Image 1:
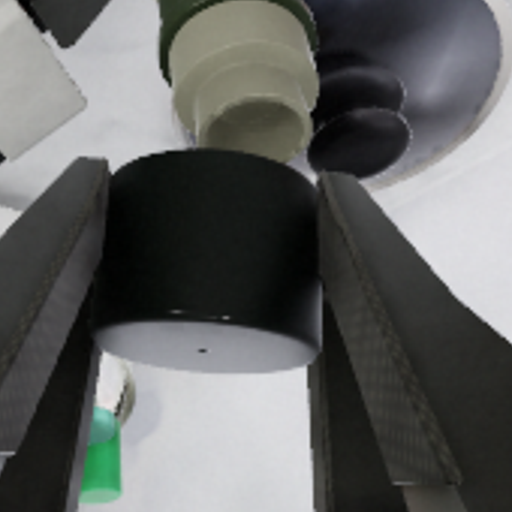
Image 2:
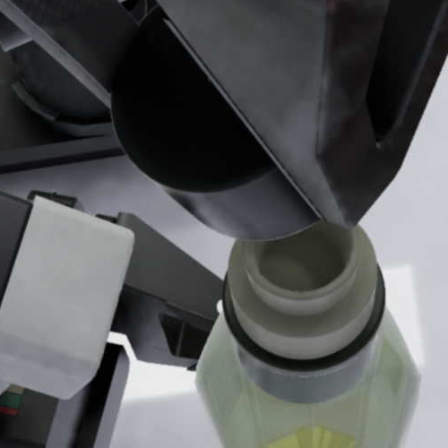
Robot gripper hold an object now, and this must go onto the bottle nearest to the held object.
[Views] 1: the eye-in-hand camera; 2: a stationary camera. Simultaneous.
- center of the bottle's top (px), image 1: (255, 137)
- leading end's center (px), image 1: (213, 196)
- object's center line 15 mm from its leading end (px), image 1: (206, 298)
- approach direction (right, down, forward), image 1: [-0.10, -0.74, 0.66]
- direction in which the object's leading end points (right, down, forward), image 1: [0.08, -0.89, 0.46]
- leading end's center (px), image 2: (268, 143)
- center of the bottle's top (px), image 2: (301, 243)
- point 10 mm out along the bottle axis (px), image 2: (301, 215)
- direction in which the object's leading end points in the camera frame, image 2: [0.35, 0.22, 0.91]
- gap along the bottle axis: 15.4 mm
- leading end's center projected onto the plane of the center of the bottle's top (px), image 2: (271, 192)
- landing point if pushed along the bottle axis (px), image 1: (200, 119)
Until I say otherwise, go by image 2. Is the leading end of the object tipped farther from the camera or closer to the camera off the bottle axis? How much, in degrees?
6° farther
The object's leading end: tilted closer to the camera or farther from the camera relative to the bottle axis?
farther
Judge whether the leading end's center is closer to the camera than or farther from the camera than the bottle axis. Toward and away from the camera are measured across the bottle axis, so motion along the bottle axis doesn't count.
farther
